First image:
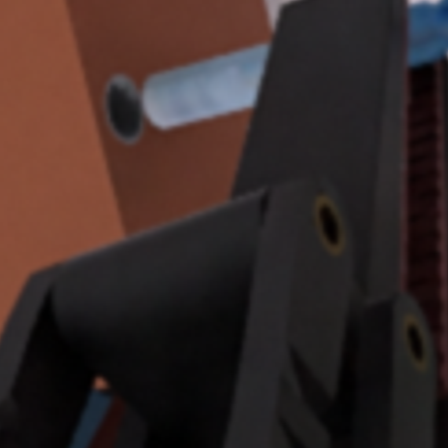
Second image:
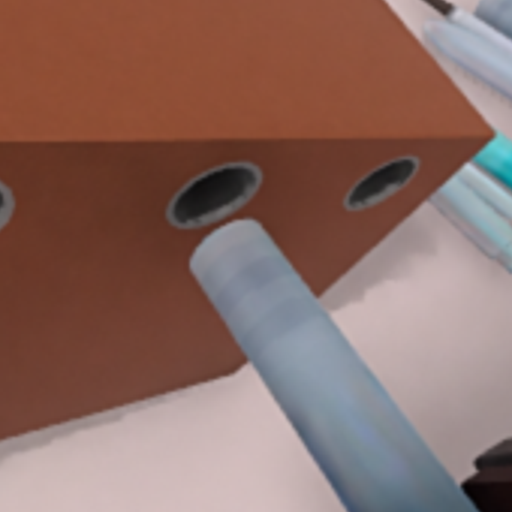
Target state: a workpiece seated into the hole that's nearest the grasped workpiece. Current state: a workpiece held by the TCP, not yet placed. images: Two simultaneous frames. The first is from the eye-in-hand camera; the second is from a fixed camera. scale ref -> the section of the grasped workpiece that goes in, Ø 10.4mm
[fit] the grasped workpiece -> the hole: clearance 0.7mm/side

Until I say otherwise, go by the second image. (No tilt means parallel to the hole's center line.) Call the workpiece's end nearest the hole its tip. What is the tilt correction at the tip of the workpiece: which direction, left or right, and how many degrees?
Right, 7°
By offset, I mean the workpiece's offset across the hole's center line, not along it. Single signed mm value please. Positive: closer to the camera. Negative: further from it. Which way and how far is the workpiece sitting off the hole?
-1.6
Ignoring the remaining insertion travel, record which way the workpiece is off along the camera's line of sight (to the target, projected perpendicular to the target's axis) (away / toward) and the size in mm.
Away, 1.6 mm
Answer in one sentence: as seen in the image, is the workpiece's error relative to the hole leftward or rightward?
Its error is leftward.
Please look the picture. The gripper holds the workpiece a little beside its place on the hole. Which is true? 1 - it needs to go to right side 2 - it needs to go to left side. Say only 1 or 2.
1
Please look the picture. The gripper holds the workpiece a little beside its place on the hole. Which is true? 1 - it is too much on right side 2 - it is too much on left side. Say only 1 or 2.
2
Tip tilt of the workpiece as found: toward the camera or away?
As found, the tip is tilted 4° away from the camera.
